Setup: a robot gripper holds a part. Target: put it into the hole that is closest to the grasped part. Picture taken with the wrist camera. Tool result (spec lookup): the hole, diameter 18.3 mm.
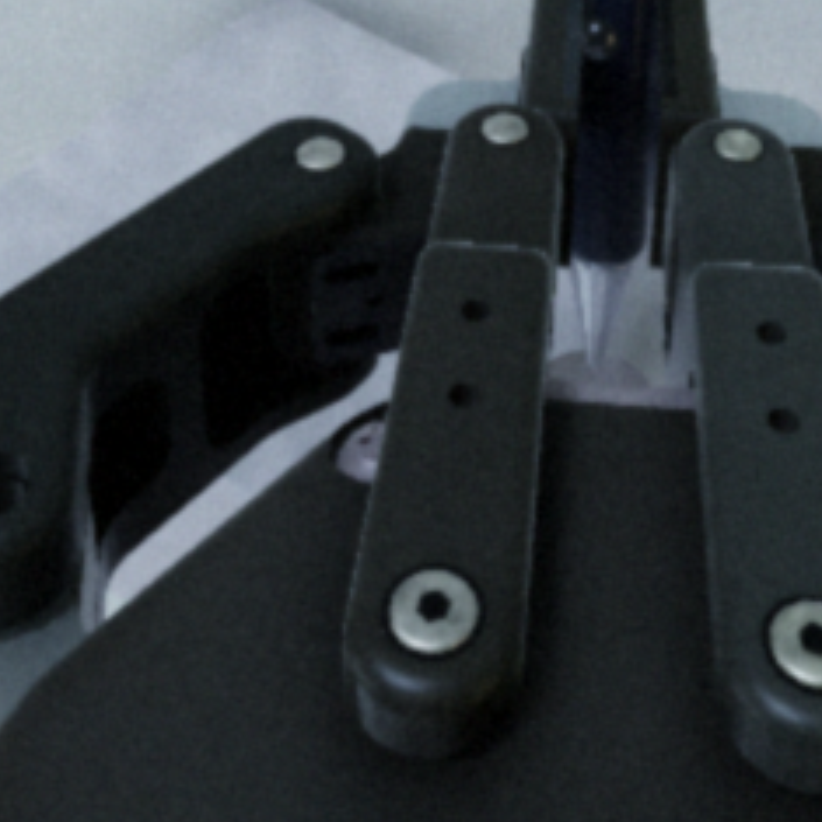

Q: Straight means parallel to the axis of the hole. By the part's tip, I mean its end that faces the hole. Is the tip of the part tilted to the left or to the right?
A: The tip is tilted to the right.
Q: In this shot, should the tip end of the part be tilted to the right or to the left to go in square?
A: It should be tilted to the left.
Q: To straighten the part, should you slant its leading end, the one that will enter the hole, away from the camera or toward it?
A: away
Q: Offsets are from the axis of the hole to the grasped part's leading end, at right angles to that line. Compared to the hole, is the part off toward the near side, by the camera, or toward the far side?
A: Toward the far side, 3 mm.
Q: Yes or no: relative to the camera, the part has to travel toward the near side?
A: Yes
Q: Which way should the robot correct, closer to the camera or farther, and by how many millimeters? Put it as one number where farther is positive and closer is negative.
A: -3 mm
